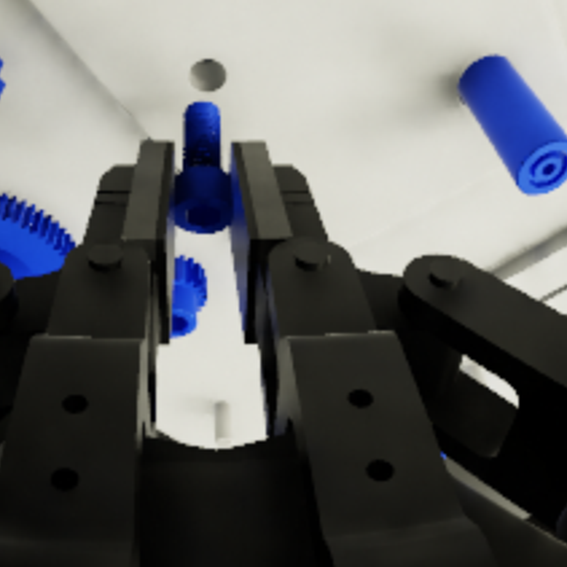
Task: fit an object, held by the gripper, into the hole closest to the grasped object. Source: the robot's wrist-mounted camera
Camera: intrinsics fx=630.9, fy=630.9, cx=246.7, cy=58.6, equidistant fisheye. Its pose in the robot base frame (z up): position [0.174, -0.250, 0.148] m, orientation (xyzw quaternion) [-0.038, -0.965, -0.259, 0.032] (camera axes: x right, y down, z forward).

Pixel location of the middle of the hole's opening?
(207, 76)

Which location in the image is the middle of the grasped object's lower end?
(201, 113)

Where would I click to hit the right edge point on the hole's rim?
(226, 75)

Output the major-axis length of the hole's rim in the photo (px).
38 px

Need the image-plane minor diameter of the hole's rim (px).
32 px

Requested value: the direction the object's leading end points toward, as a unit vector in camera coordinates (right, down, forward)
[-0.06, -0.65, 0.76]

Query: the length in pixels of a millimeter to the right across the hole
4.2

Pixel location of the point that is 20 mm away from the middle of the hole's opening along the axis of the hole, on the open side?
(210, 125)

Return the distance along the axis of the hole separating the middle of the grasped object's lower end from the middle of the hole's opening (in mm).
10.8 mm

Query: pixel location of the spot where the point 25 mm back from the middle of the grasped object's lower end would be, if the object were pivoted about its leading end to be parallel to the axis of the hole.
(204, 187)

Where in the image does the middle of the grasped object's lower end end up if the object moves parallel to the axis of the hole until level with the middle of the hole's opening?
(200, 87)

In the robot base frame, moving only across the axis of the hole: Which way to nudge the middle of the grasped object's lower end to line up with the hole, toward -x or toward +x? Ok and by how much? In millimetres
-x, 1.8 mm

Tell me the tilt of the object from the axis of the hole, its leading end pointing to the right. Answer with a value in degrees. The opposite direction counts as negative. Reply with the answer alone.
1.2

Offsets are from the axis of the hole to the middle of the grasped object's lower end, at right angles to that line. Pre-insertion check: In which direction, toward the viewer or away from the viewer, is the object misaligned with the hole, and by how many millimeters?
Away from the viewer, 3.1 mm

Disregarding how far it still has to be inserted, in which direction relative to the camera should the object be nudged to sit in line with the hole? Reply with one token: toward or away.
toward

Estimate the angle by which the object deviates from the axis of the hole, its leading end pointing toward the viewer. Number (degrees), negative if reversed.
10.5

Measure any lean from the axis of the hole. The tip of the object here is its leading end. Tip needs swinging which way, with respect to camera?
Away from the camera.

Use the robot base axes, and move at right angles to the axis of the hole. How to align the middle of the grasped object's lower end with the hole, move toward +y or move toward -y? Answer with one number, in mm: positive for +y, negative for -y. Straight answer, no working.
-3.0

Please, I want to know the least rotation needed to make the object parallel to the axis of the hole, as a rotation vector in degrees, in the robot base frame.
[10, -2, 0]

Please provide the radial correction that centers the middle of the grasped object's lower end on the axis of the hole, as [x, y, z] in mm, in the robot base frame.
[-1.8, -3.0, 0.0]

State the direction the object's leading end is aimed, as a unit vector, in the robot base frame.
[-0.03, -0.18, -0.98]

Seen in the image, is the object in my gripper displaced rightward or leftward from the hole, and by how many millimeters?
Leftward, 1.6 mm

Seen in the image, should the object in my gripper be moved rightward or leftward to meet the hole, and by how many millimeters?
Rightward, 1.6 mm
